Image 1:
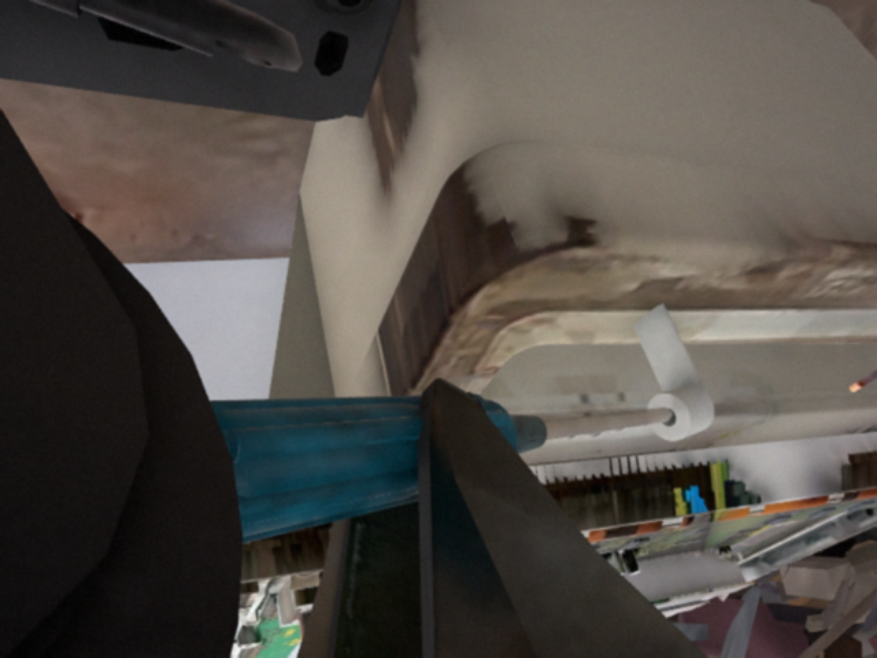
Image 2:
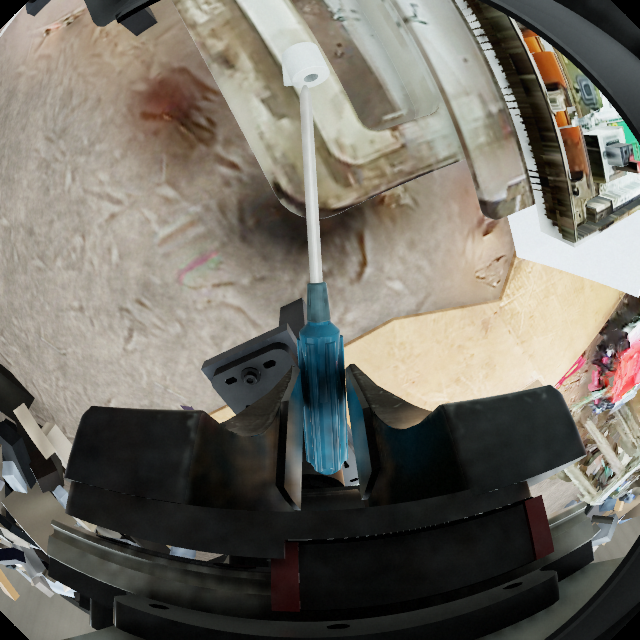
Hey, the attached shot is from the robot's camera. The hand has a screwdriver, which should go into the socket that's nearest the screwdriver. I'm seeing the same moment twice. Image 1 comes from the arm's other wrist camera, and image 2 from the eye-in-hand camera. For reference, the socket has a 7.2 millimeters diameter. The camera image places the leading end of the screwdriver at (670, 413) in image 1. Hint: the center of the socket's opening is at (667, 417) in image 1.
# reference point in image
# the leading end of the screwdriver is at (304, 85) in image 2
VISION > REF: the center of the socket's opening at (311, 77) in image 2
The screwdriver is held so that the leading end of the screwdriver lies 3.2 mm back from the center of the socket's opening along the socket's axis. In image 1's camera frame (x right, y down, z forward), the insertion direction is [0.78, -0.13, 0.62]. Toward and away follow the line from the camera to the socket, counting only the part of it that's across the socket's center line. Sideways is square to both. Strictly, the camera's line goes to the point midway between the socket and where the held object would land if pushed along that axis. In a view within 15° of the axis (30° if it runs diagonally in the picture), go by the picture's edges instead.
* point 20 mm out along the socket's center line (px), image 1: (636, 428)
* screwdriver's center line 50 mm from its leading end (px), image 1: (610, 421)
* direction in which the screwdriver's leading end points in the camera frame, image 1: [0.64, 0.05, 0.77]
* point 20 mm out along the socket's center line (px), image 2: (324, 110)
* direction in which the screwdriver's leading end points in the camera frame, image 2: [-0.05, -0.97, -0.25]
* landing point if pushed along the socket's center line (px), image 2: (302, 80)
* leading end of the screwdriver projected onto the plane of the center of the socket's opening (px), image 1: (675, 412)
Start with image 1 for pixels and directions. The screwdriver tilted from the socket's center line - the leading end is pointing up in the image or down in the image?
down
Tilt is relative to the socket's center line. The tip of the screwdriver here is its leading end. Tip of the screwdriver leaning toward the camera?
No
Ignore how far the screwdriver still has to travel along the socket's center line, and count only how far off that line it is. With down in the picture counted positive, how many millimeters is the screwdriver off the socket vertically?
-0.9 mm
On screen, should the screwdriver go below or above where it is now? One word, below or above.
below
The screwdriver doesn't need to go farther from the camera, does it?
Yes, it does.
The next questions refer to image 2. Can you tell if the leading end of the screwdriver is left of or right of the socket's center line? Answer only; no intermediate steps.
left
